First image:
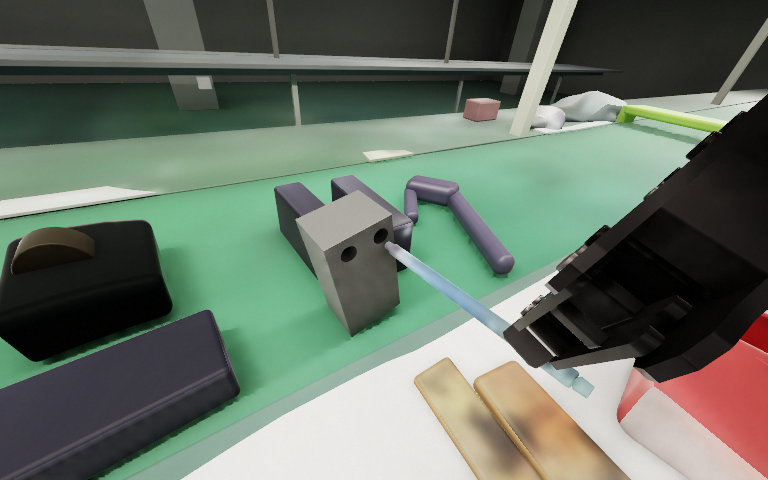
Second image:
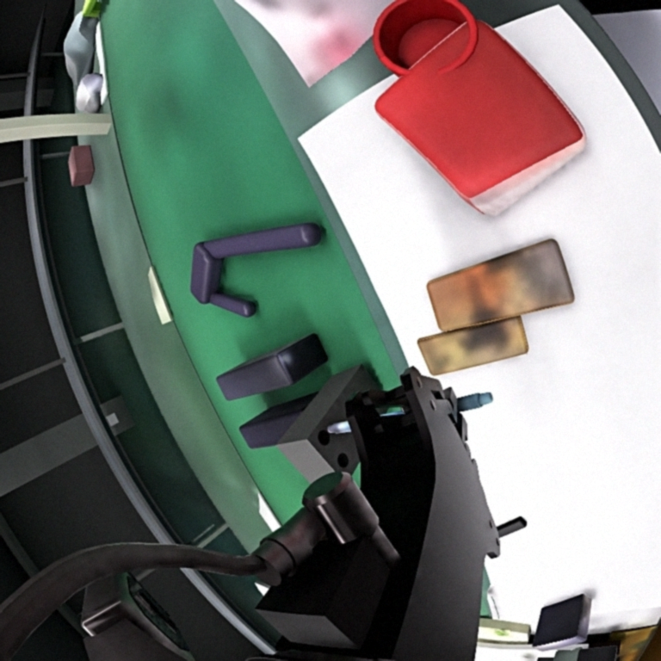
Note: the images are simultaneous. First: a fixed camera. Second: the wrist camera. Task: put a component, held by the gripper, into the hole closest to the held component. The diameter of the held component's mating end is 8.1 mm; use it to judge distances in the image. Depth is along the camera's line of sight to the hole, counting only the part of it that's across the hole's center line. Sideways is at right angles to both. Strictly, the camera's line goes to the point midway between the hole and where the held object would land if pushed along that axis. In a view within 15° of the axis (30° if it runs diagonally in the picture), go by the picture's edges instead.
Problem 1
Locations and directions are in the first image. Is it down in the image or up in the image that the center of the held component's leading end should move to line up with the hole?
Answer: Up

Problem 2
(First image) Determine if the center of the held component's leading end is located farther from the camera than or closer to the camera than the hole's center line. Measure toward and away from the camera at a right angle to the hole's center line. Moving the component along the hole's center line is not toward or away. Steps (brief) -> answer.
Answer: The first image: leading end at (387, 245), hole at (380, 236)
The second image: leading end at (330, 429), hole at (323, 437)
Let g be the gap along the axis, d the offset away from the first image's camera, and s the offset downward in the first image
s ≈ 1.7 mm
In the first image it looks 7.9 mm out along the axis: 0.77 g + 0.64 d = 7.9
In the second image it looks -5.7 mm across the axis (down is positive): -0.91 d + 0.41 s = -5.7
Solving: g = 4.4 mm, d = 7.0 mm
=> Farther

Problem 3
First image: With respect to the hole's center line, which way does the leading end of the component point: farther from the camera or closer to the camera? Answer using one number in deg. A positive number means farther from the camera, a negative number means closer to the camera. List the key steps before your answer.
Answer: Leading end at (387, 245)
50 mm back along its center line: (438, 282)
If it were straight, that would be at (438, 287)
The difference has a component of 3.0 px closer to the camera
At about 0.74 px/mm, that's 3.0 / 0.74 = 4.1 mm
Its tail end leans asin(4.1 / 50) = 5° that way, so its leading end points farther from the camera
=> 5

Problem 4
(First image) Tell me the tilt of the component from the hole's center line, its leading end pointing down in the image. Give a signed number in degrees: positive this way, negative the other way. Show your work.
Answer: Leading end at (387, 245)
50 mm back along its center line: (438, 282)
If it were straight, that would be at (438, 287)
The difference has a component of 4.3 px up in the image
At about 1.69 px/mm, that's 4.3 / 1.69 = 2.5 mm
Its tail end leans asin(2.5 / 50) = 3° that way, so its leading end points down in the image
=> 3
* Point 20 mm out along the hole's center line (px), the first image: (398, 251)
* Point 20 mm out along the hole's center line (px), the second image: (341, 434)
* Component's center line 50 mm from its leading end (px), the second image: (377, 421)
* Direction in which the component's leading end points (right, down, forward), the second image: [-0.62, 0.32, 0.71]
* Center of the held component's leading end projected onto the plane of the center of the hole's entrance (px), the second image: (326, 430)
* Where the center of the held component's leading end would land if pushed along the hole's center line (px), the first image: (384, 241)

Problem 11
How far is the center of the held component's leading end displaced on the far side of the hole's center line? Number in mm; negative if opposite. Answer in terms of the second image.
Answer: 4.5

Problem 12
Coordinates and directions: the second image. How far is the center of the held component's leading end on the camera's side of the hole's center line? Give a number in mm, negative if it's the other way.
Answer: -4.5

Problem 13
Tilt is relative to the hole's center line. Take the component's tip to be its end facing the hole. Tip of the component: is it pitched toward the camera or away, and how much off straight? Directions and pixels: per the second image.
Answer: Away, 5°

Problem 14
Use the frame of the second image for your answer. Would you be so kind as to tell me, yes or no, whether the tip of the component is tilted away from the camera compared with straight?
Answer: Yes
